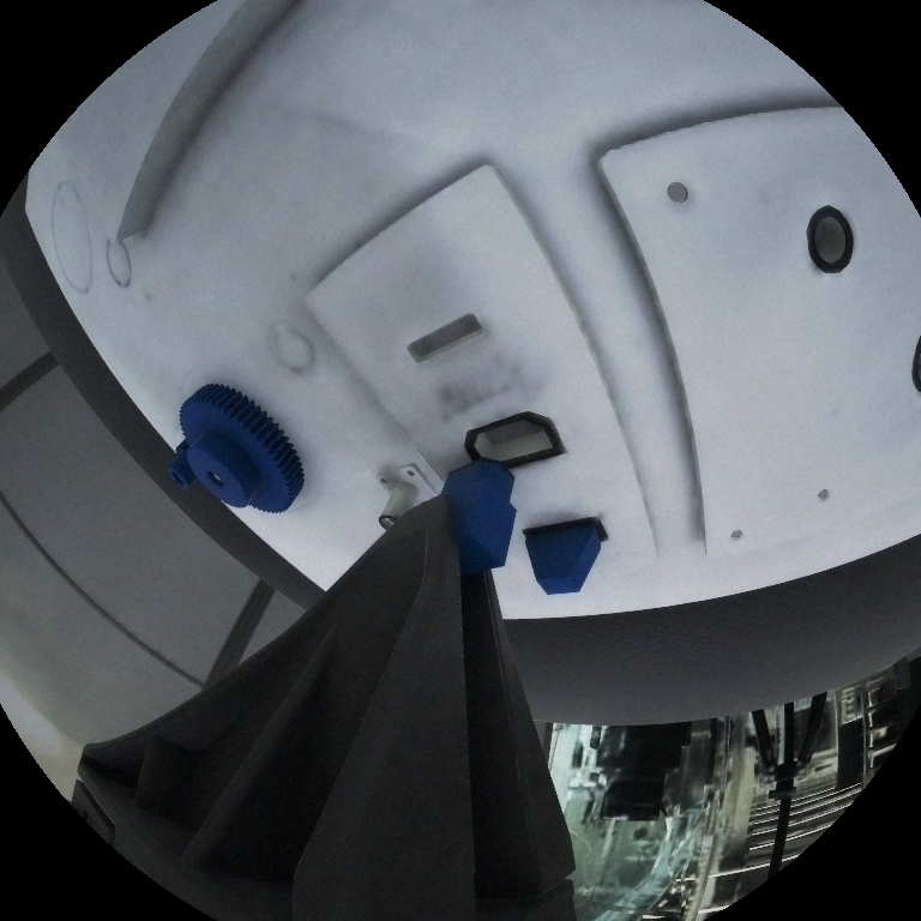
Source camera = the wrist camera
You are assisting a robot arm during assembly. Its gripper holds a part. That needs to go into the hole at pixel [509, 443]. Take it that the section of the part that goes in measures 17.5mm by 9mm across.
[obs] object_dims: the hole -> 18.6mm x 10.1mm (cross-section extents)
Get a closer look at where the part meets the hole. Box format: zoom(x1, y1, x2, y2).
zoom(410, 340, 630, 560)
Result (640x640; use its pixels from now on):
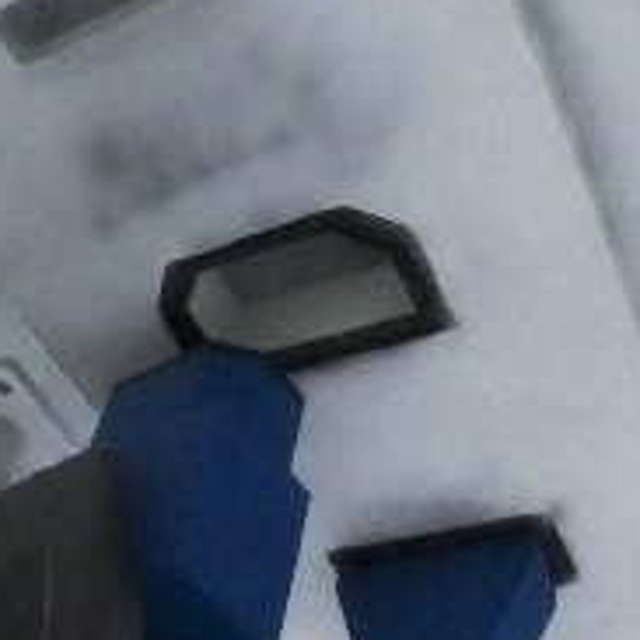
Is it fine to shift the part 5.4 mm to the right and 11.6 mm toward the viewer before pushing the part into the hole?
No. Roll the part 8° clockwise, as seen from its rear end. Then make that move, and slide it straight in.
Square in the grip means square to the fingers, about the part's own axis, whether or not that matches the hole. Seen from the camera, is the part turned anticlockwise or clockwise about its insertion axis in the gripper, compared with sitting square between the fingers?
Anticlockwise
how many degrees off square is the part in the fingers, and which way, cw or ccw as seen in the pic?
10° ccw
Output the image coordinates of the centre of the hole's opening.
[290, 299]
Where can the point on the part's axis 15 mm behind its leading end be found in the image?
[149, 532]
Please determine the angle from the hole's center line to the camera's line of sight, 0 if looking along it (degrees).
41°
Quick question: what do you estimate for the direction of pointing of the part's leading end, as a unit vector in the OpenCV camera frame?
[0.26, -0.67, 0.70]
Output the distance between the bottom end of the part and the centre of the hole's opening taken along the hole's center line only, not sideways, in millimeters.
2.4 mm
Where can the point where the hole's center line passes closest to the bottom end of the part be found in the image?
[285, 319]
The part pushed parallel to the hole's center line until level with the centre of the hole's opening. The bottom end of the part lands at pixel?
[201, 377]
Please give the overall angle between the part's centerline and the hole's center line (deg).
0°
